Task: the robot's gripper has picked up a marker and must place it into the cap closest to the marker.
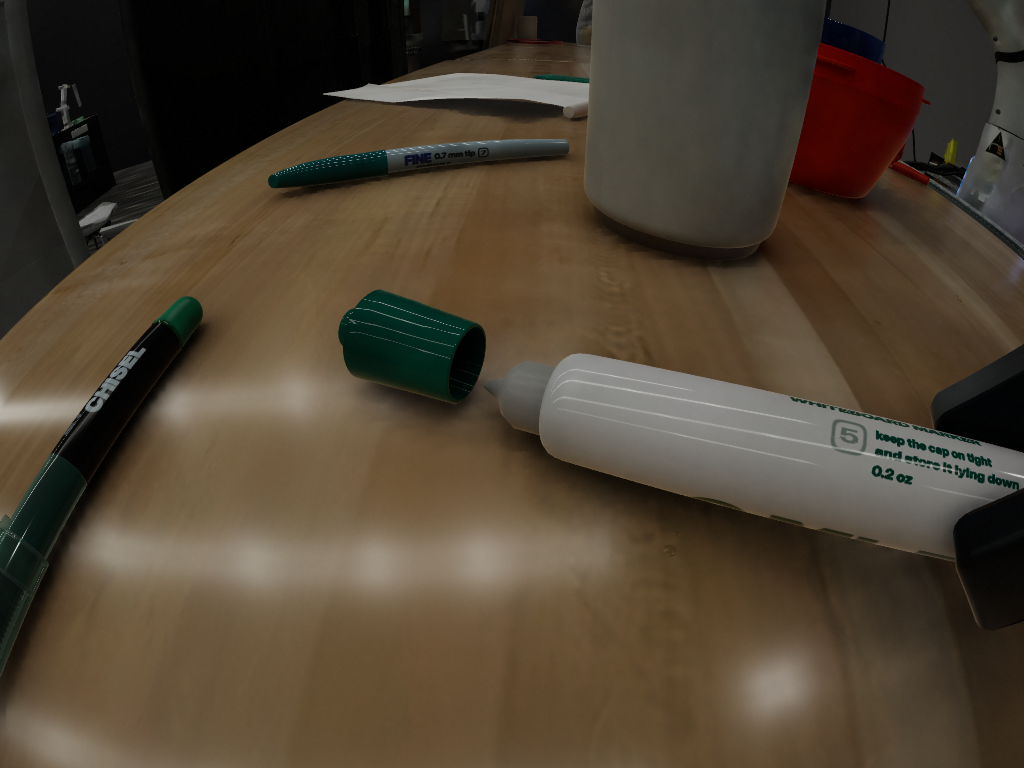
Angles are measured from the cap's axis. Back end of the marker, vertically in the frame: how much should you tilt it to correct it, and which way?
4°, down

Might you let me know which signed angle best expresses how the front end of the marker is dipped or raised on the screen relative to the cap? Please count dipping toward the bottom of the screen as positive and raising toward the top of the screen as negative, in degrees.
+4°

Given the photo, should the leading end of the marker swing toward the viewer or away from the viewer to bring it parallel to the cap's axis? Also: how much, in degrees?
toward, 12 degrees

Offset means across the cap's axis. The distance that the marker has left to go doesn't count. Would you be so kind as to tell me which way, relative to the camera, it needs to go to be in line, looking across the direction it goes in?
Toward the camera

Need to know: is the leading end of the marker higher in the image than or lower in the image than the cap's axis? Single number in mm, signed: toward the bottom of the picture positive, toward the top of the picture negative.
2.7

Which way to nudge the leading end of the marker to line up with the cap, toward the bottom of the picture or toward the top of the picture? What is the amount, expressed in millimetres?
up, 2.7 mm

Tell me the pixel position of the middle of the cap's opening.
[468, 364]

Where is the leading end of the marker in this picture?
[485, 385]

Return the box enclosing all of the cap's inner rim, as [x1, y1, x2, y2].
[449, 327, 485, 400]

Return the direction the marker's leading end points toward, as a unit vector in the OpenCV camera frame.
[-0.85, -0.20, 0.49]

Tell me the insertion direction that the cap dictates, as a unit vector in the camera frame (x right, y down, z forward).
[-0.91, -0.29, 0.29]

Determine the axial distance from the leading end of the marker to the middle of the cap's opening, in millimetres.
4.1 mm

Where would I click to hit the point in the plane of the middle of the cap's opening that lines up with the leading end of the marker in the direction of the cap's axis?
[465, 378]

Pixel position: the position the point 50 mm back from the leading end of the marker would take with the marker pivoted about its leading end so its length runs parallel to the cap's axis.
[760, 472]

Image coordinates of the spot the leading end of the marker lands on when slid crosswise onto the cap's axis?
[488, 370]
